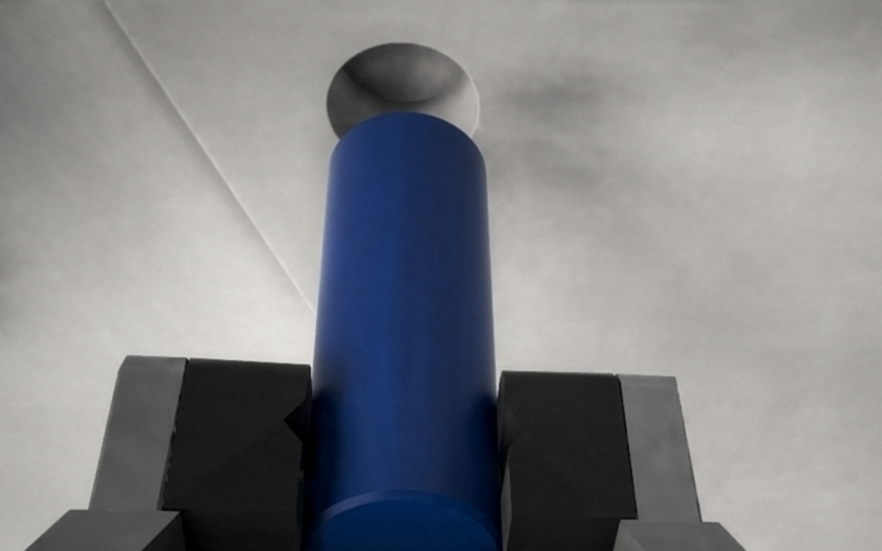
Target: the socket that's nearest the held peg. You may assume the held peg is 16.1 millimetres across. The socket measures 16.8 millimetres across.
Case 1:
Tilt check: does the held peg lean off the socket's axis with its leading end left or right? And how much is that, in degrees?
Right, 0.5 degrees
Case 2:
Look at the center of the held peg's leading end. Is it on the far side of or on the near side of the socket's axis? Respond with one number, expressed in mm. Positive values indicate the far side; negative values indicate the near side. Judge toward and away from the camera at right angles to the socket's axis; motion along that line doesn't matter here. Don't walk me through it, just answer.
-3.3
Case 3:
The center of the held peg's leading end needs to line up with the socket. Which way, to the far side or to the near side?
Far side
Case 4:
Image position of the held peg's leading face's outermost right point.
(486, 176)
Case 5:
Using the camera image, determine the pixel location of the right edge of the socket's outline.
(478, 111)
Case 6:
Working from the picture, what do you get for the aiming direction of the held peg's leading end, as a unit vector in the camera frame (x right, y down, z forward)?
[-0.08, -0.73, 0.68]
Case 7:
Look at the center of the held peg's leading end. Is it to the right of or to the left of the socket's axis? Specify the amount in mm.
Right, 0.5 mm
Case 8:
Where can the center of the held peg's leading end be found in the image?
(408, 174)
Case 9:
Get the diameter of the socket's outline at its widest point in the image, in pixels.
151 px
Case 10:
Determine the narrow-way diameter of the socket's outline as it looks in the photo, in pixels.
124 px
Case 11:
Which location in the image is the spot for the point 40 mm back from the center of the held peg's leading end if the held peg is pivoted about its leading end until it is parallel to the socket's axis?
(407, 472)
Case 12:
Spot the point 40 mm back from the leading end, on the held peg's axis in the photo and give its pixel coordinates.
(403, 471)
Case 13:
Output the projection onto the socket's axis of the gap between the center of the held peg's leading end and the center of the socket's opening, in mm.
16.1 mm
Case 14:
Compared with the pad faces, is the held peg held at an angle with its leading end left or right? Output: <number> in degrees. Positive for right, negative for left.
-0.1
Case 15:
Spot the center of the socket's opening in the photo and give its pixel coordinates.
(403, 109)
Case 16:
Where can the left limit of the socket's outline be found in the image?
(327, 106)
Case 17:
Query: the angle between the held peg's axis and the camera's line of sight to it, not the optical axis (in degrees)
37.7 degrees
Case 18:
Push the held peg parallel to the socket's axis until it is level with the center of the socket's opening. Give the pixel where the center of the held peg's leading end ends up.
(408, 84)
